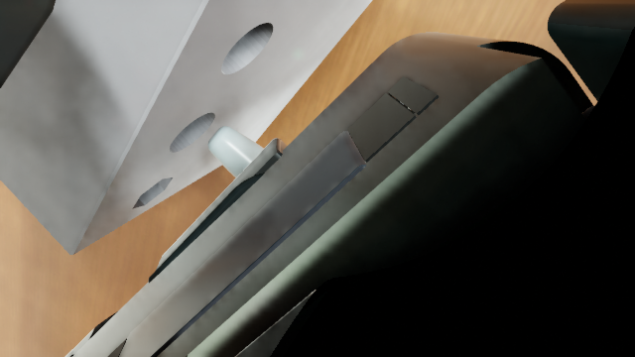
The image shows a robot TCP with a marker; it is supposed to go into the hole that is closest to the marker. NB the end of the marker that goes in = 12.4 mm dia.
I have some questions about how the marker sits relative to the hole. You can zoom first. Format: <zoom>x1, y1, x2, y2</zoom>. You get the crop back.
<zoom>130, 40, 270, 180</zoom>
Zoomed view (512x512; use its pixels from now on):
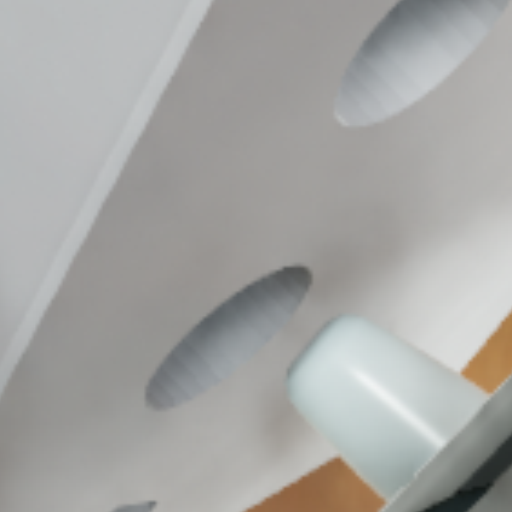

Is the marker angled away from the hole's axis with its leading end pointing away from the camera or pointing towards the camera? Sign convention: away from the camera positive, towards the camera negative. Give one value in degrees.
-18.4

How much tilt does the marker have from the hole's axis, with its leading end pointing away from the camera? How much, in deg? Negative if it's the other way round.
-18.4

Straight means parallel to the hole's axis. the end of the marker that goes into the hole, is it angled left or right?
left

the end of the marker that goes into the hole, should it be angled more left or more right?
right
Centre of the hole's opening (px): (230, 338)
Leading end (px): (308, 344)
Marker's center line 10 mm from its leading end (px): (418, 433)
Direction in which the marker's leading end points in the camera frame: [-0.72, -0.62, -0.32]
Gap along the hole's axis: 4.0 mm
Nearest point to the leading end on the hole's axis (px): (269, 379)
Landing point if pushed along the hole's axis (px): (270, 302)
